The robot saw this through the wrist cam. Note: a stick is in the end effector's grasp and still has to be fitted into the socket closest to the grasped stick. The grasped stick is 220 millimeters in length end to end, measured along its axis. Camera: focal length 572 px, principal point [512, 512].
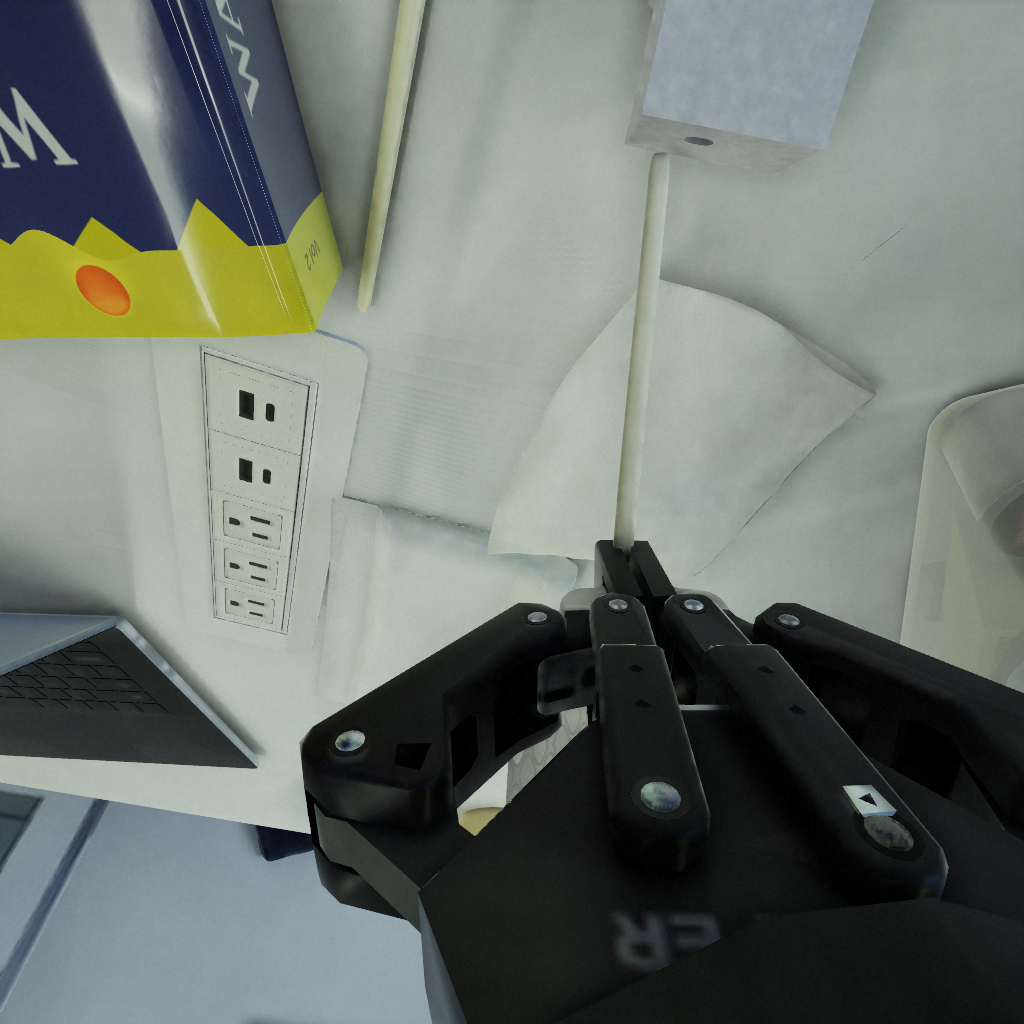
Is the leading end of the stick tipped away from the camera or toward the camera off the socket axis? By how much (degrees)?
toward, 6 deg
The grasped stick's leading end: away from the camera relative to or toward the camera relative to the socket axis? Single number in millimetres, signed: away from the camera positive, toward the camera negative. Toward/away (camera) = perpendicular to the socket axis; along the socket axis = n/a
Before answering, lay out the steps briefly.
Leading end at [660, 153], socket at [698, 141]
Gap along the axis ≈ 2.7 mm
Pushed straight in, it lands at [664, 138]
Its miss has a component of 2.3 px away from the camera
Scale that way ≈ 1.33 px/mm
Offset = 2.3 / 1.33 = 1.7 mm
Final answer: 1.7
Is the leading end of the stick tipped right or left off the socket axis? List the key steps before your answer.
Leading end at [660, 153]
50 mm back along its center line: [638, 387]
If it were straight, that would be at [605, 386]
The difference has a component of 32.9 px right
At about 4.08 px/mm, that's 32.9 / 4.08 = 8.1 mm
Its rear end leans asin(8.1 / 50) = 9° that way, so its leading end points left
Final answer: left
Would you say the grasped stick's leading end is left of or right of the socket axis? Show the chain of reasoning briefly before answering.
Leading end at [660, 153], socket at [698, 141]
Gap along the axis ≈ 2.7 mm
Pushed straight in, it lands at [664, 138]
Its miss has a component of 34.2 px left
Scale that way ≈ 4.85 px/mm
Offset = 34.2 / 4.85 = 7.1 mm
Final answer: left
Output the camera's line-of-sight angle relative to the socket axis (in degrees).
77 deg
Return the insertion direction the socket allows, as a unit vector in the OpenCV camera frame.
[0.18, -0.91, -0.37]
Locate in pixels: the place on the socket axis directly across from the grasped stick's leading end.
[694, 156]
